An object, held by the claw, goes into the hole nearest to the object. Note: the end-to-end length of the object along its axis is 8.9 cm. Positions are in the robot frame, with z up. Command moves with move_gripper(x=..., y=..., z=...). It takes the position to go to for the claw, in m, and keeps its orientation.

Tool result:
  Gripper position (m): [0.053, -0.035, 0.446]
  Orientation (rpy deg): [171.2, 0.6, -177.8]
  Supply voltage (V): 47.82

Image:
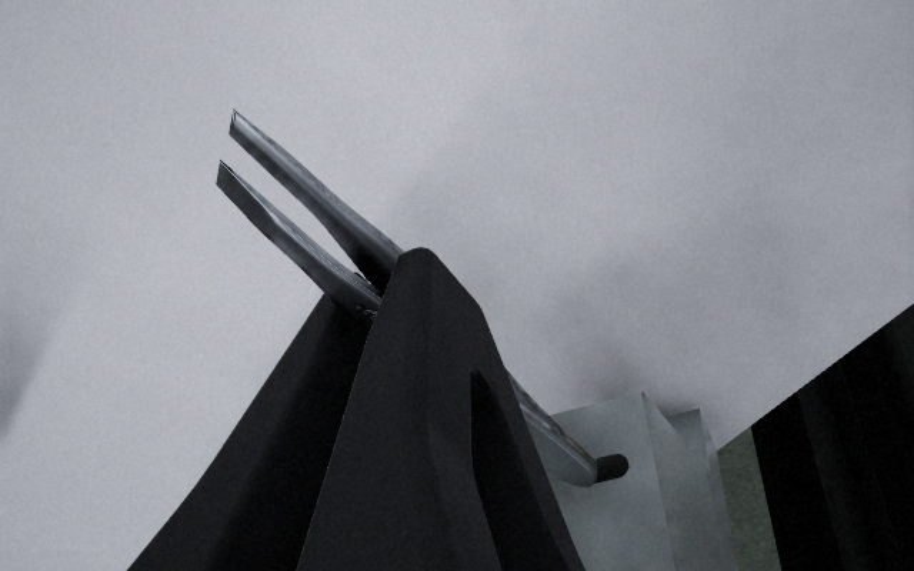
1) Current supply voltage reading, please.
47.82 V
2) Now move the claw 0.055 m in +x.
move_gripper(x=0.108, y=-0.035, z=0.446)
